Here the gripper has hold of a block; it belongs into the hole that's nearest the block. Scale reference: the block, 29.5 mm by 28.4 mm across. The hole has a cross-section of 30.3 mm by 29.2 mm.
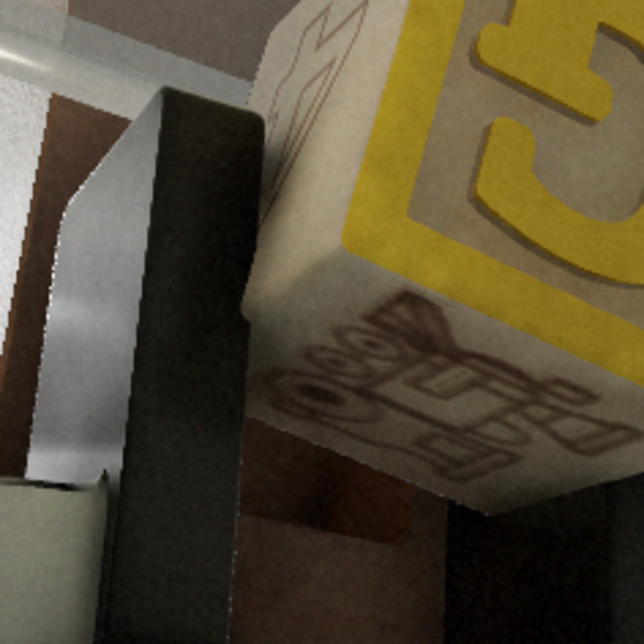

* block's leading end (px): (382, 272)
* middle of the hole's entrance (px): (267, 342)
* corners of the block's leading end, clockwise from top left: (269, 28), (578, 183), (500, 524), (150, 378)
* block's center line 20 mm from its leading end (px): (521, 184)
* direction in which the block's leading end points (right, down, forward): [-0.44, 0.29, 0.85]
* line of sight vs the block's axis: 32 degrees
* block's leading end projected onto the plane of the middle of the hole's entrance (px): (281, 356)
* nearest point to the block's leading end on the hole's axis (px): (367, 256)
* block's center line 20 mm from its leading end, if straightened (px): (515, 163)
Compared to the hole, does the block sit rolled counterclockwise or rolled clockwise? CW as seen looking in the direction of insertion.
clockwise
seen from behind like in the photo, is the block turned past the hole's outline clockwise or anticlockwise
clockwise
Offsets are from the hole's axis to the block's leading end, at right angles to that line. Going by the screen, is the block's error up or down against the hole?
The error is down on the screen.
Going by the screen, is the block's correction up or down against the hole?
The correction is up on the screen.
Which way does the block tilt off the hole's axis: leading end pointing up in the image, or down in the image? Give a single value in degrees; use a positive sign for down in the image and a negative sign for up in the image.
-4
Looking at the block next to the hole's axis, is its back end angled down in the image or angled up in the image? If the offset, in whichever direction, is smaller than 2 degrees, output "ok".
down
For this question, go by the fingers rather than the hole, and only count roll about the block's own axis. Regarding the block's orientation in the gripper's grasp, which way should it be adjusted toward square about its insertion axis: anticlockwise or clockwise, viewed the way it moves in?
Anticlockwise
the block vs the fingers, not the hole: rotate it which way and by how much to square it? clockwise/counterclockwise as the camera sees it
counterclockwise, 11°
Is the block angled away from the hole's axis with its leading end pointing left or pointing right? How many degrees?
1 degree left
